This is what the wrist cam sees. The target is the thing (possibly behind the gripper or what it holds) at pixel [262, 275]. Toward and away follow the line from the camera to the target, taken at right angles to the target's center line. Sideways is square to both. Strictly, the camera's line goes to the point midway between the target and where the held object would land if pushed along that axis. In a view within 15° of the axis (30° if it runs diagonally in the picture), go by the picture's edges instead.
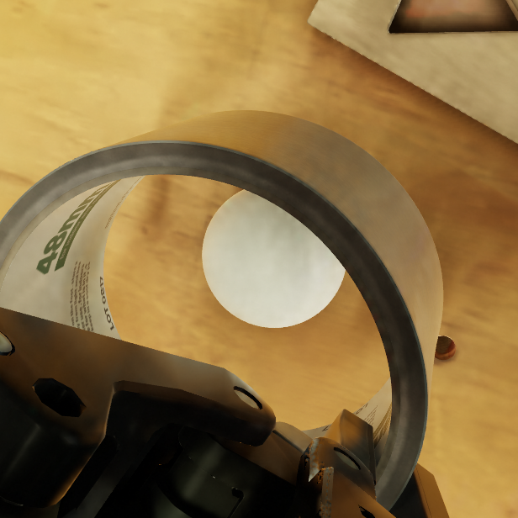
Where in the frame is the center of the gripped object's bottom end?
(252, 287)

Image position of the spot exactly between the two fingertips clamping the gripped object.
(363, 477)

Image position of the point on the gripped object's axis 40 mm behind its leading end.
(193, 351)

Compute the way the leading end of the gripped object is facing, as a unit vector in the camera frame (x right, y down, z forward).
[0.25, -0.21, 0.94]

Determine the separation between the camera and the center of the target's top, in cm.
20.1 cm

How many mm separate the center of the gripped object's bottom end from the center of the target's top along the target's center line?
6 mm

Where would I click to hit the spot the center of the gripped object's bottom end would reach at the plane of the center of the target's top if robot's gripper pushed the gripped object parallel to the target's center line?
(256, 280)

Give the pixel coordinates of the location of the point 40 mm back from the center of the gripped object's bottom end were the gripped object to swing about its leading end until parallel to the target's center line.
(213, 349)

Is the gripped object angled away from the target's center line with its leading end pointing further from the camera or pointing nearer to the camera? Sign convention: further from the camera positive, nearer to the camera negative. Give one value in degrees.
-4

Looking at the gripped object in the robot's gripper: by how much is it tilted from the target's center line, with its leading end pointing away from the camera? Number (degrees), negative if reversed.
-4

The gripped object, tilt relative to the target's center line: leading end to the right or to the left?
Right

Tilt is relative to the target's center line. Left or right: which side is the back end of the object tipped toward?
Left

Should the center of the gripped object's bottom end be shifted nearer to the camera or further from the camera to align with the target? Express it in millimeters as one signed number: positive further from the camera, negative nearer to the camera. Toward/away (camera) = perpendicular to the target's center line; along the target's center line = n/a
-2

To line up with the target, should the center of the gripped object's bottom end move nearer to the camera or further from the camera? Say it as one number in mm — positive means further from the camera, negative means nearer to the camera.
-2
